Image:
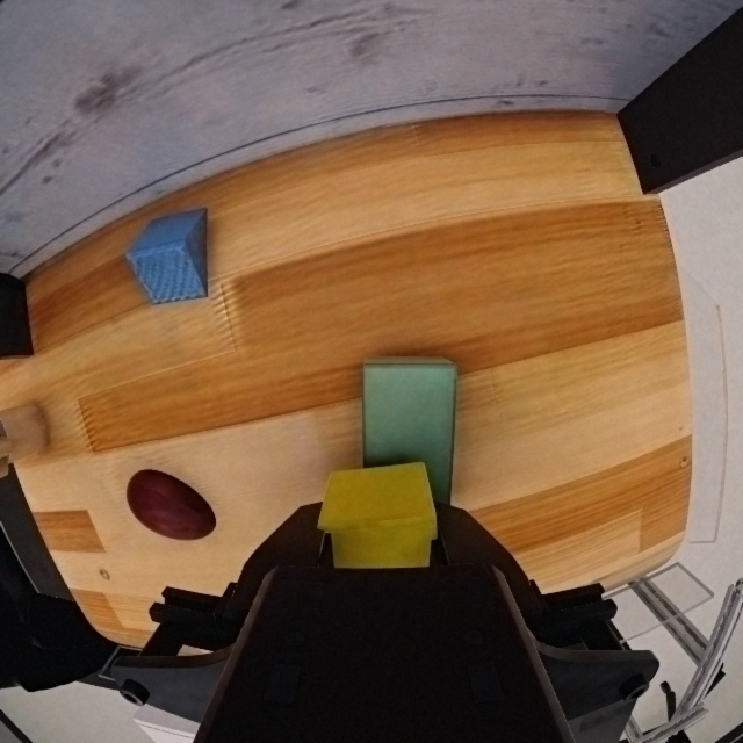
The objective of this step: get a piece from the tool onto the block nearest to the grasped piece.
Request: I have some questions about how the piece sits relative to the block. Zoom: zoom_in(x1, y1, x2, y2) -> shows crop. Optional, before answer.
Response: zoom_in(200, 240, 620, 660)
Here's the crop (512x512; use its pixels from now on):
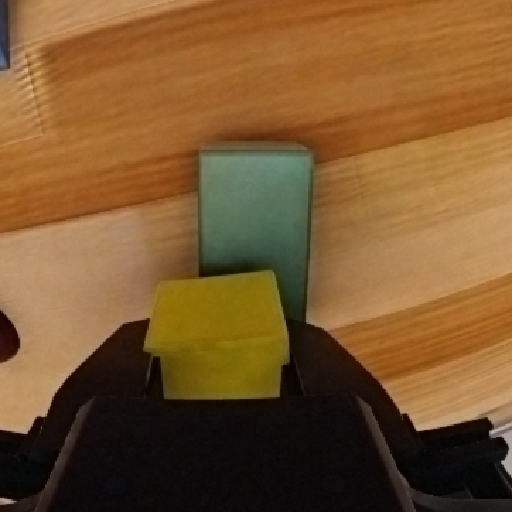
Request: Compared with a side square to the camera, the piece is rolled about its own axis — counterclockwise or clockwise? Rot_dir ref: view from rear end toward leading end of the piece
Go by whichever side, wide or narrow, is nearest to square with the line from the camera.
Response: counterclockwise
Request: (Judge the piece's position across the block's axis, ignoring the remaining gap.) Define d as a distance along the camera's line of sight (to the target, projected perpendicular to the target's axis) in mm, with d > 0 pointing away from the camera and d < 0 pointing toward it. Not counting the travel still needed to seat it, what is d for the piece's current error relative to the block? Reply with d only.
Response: 13.8
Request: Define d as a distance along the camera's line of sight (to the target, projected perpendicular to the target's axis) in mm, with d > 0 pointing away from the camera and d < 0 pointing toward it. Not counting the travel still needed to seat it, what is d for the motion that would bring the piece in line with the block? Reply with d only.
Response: -13.8
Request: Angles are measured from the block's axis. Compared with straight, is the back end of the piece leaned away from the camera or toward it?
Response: Away from the camera
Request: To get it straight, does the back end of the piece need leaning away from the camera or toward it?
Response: Toward the camera
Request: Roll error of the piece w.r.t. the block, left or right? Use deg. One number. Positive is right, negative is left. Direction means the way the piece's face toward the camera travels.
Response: -7
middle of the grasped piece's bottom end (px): [222, 322]
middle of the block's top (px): [254, 265]
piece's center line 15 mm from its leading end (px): [222, 357]
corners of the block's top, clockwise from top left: [197, 150], [315, 150], [303, 362], [199, 363]
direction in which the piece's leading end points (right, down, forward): [0.02, -0.25, 0.97]
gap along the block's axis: 4.3 mm
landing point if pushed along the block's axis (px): [222, 315]
